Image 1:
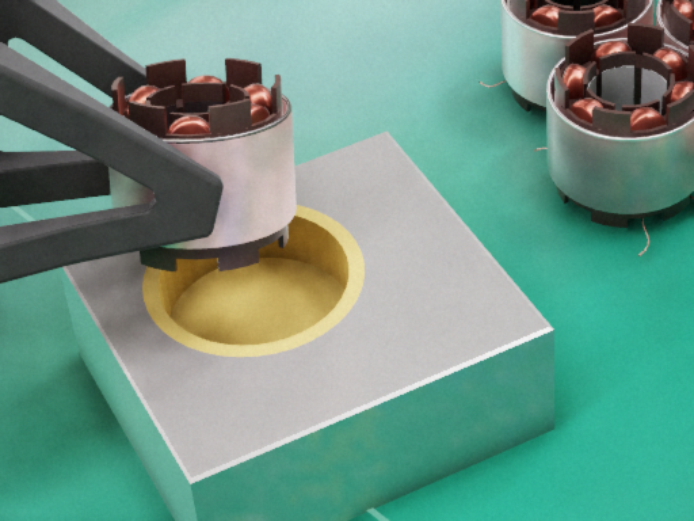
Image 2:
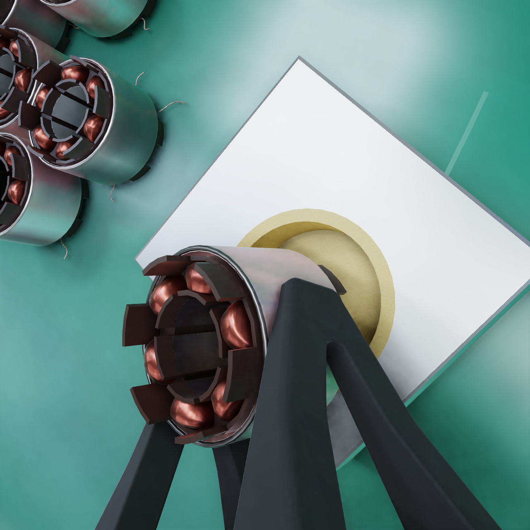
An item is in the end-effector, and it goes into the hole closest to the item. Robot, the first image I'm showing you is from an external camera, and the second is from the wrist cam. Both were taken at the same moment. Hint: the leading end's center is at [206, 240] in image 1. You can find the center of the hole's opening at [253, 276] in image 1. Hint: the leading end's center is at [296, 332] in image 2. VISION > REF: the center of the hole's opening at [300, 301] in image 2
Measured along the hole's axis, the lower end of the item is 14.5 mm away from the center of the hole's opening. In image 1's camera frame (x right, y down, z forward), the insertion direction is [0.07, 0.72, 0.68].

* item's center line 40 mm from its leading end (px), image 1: [196, 86]
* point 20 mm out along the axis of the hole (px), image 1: [244, 217]
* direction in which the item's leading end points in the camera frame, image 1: [0.03, 0.92, 0.39]
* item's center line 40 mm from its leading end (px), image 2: [174, 347]
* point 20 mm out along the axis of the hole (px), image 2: [273, 298]
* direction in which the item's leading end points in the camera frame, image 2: [0.71, 0.01, 0.71]
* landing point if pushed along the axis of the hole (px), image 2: [315, 332]
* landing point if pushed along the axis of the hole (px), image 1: [213, 282]
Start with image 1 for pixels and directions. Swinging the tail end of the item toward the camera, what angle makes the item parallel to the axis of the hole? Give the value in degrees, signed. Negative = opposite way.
20
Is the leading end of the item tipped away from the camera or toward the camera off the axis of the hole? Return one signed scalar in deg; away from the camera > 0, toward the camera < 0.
-20
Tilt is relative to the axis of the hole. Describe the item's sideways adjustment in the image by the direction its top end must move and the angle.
Left, 5°
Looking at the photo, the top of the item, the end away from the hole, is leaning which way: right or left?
right
